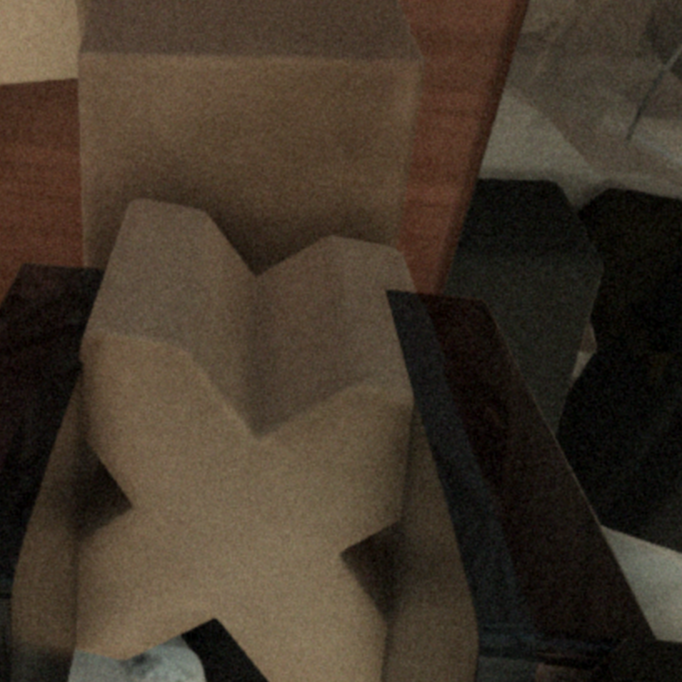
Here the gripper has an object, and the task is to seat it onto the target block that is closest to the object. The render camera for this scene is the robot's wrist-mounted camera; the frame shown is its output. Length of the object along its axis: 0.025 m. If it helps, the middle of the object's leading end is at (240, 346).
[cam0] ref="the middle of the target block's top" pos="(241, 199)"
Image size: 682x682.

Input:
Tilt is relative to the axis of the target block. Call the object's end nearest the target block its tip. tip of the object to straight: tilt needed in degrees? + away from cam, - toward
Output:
-16°
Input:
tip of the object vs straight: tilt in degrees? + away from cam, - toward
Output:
+16°
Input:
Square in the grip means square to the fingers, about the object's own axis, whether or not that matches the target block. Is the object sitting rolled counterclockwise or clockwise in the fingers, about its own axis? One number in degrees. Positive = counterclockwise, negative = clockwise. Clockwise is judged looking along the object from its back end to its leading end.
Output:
-7
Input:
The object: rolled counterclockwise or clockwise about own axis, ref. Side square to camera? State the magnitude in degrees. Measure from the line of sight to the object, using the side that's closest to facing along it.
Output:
Clockwise, 9°
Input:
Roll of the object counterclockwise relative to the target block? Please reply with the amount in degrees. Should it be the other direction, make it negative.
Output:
-8
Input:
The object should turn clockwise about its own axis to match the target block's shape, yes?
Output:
No
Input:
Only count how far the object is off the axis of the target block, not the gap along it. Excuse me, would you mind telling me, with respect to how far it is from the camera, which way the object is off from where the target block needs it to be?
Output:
Too far from the camera
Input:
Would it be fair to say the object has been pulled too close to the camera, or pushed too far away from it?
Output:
pushed
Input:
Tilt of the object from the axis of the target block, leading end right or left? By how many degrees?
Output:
Right, 2°
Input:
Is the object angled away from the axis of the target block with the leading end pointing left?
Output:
No
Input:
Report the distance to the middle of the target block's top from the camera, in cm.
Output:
9.2 cm
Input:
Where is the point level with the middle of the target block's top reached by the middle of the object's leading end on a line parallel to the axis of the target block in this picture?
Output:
(236, 286)
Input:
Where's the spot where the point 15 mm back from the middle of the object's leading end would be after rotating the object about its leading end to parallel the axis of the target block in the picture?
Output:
(248, 488)
